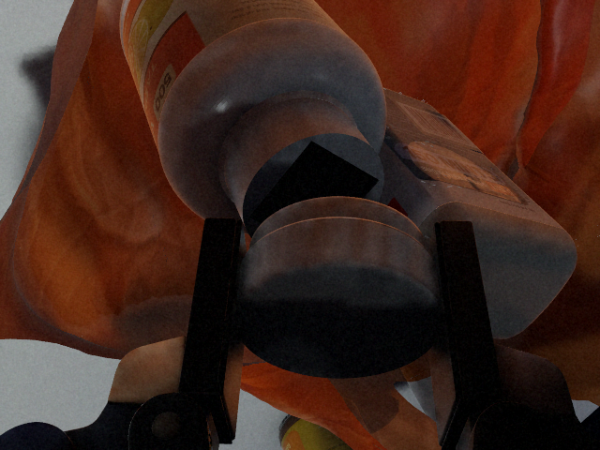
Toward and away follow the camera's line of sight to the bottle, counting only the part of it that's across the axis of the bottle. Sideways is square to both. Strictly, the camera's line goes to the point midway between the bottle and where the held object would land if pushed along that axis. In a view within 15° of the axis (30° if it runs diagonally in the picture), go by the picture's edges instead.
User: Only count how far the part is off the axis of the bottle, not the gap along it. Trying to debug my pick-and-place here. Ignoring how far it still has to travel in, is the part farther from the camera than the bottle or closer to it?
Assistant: Farther

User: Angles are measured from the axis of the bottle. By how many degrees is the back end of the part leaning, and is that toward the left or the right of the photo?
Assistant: 23°, toward the left.
